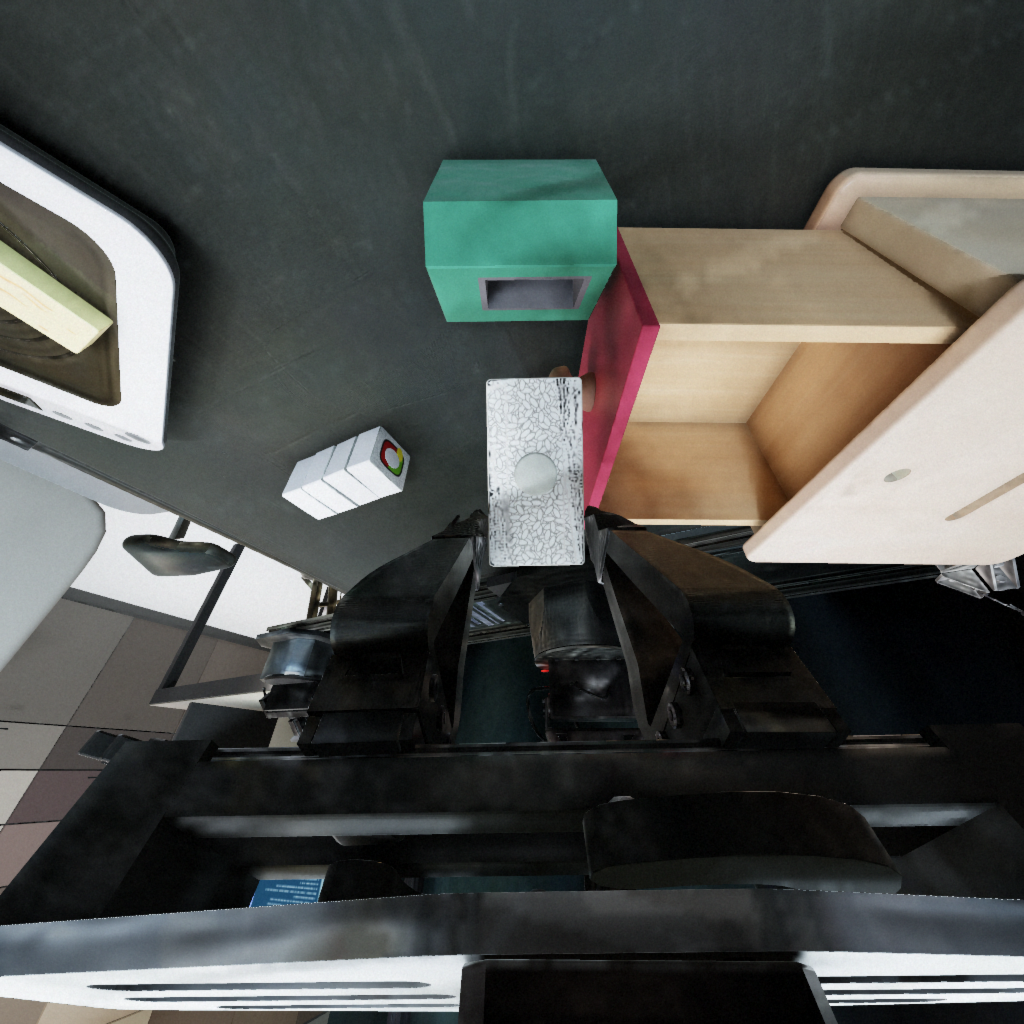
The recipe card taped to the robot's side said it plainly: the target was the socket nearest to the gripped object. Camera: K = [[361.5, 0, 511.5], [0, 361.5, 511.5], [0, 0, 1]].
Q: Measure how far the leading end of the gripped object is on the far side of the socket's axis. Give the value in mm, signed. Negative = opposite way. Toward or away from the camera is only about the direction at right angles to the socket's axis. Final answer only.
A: -2.4
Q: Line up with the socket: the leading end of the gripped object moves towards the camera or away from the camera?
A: away
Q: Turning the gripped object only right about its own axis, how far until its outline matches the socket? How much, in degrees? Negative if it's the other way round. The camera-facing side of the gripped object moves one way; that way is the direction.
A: 1
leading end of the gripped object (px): (532,384)
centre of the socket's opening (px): (532,294)
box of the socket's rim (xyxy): [484, 278, 584, 308]
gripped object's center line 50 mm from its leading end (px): (534,511)
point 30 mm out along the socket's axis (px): (533,374)
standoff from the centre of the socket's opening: 34.6 mm
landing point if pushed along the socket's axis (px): (531,291)
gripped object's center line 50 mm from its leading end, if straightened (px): (534,512)
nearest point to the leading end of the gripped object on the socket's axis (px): (533,386)
